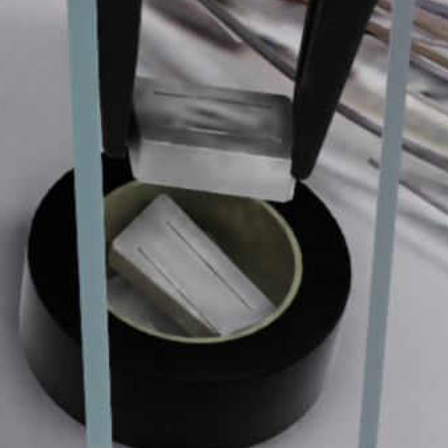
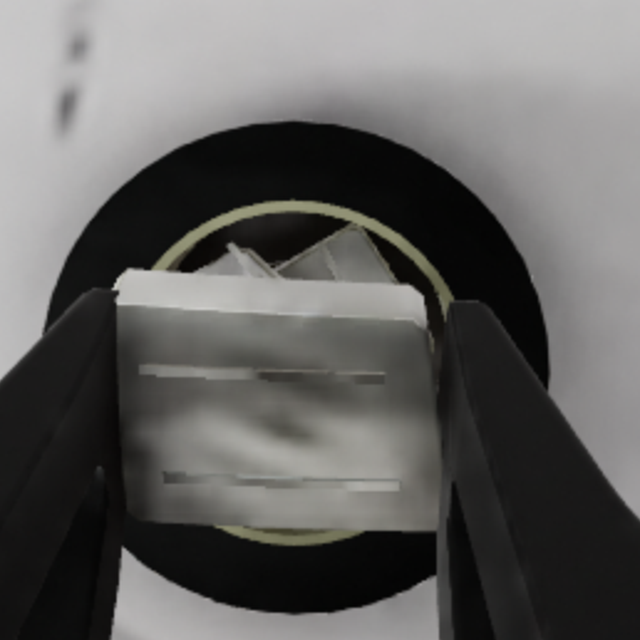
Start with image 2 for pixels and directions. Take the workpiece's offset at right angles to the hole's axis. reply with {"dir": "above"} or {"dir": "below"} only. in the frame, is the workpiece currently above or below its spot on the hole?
{"dir": "above"}
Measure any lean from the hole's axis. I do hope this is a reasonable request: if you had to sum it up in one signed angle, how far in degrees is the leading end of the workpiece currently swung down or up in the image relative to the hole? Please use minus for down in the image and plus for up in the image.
+14.3°
